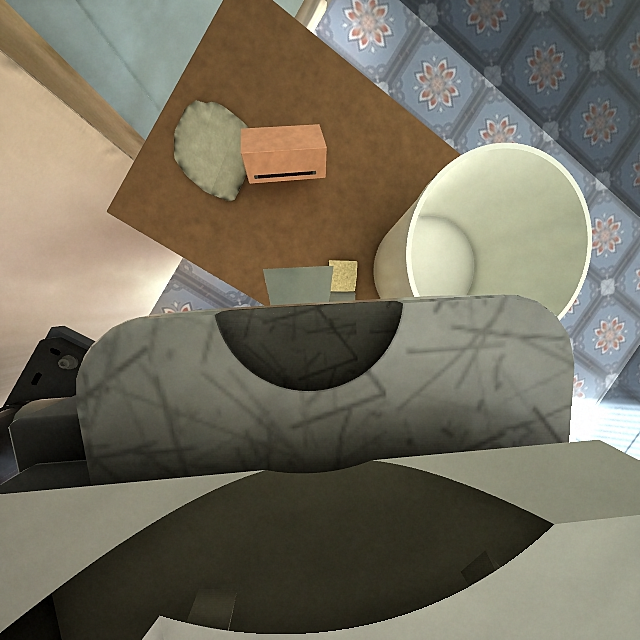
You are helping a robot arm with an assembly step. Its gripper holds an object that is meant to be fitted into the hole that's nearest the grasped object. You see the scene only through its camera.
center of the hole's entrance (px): (285, 174)
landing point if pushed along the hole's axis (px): (285, 175)
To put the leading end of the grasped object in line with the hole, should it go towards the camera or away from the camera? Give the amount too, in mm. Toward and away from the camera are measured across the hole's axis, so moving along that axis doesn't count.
towards, 0.6 mm
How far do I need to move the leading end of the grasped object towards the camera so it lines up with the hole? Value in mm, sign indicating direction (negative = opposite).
0.6
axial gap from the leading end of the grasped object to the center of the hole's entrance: 137.3 mm
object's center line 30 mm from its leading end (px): (299, 295)
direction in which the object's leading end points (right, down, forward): [-0.09, -0.87, 0.49]
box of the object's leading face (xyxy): [262, 265, 333, 270]
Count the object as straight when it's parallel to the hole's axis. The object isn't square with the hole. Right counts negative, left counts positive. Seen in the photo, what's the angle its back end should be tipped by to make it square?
-4°
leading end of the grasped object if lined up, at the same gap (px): (298, 267)
